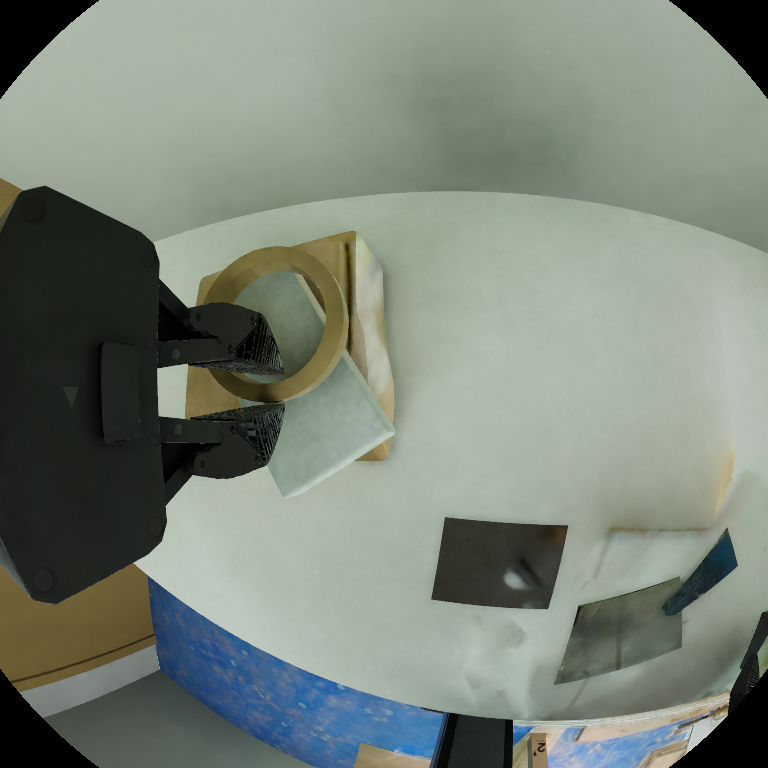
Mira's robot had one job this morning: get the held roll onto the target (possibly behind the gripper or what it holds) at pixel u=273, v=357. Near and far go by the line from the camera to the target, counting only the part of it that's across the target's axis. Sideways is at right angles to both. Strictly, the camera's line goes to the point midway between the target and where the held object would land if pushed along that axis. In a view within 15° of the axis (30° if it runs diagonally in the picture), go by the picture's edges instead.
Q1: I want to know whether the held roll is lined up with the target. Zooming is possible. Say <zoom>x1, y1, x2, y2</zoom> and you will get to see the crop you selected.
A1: <zoom>130, 80, 590, 540</zoom>
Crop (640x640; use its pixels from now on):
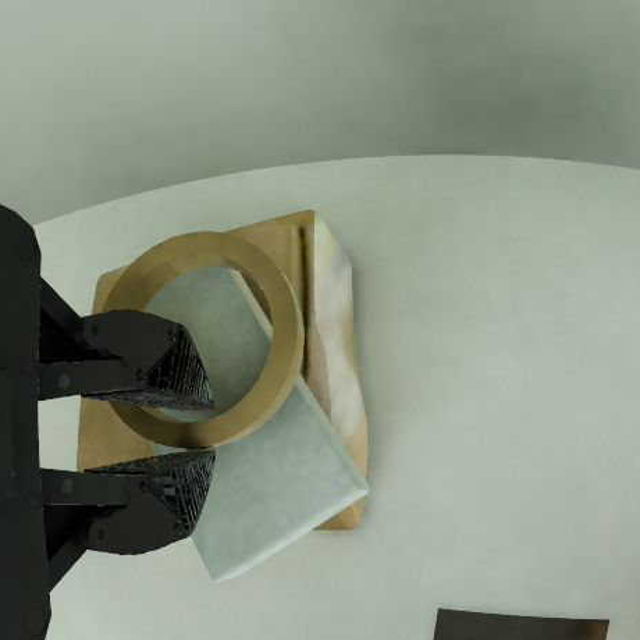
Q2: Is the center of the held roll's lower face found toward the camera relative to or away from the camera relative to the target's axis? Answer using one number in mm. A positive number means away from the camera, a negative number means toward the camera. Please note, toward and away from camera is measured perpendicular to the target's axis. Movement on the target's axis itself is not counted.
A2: -9.6
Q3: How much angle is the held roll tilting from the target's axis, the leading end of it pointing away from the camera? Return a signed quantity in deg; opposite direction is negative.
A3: 17
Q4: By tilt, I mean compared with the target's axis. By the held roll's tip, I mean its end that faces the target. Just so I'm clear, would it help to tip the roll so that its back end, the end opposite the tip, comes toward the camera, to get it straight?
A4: No
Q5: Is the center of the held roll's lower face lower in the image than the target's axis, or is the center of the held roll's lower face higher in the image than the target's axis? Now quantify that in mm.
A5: Higher, 19.6 mm
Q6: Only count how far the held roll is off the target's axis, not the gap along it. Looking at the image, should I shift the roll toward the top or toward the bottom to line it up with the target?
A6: Shift it toward the bottom of the image.
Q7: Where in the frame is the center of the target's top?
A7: [200, 385]
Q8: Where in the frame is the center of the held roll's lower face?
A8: [203, 343]
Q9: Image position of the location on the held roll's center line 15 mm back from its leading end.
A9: [191, 337]
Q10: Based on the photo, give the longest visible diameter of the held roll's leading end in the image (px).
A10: 203 px
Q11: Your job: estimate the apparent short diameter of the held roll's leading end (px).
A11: 183 px
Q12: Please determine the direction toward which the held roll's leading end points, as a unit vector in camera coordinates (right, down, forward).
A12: [0.04, 0.01, 1.00]
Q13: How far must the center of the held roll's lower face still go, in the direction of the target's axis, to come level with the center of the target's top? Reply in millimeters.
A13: 23.1 mm
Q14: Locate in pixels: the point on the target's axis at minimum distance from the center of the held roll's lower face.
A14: [172, 374]
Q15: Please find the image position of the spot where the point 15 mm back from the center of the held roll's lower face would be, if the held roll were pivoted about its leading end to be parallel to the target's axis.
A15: [184, 333]
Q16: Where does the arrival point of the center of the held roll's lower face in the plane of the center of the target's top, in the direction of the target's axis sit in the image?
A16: [229, 357]
